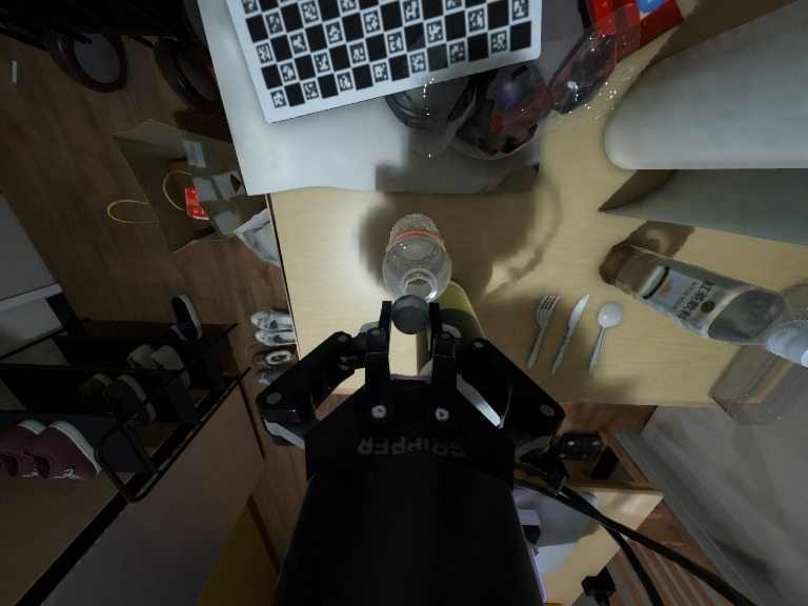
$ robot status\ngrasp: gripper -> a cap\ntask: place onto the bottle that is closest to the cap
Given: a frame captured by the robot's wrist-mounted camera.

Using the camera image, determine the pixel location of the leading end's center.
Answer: [410, 312]

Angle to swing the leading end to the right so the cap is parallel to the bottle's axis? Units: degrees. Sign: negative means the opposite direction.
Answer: -0.8

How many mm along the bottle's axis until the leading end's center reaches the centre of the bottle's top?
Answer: 15.4 mm

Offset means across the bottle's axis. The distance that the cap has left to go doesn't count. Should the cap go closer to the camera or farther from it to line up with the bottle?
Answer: Closer

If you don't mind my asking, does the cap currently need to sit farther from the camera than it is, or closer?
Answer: closer

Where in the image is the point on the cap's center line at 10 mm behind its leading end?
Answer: [410, 319]

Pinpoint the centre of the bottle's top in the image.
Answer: [418, 291]

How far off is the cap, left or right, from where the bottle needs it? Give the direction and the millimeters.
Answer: 6.7 mm left

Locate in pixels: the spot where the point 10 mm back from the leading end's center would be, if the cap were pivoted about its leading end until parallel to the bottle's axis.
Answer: [410, 318]
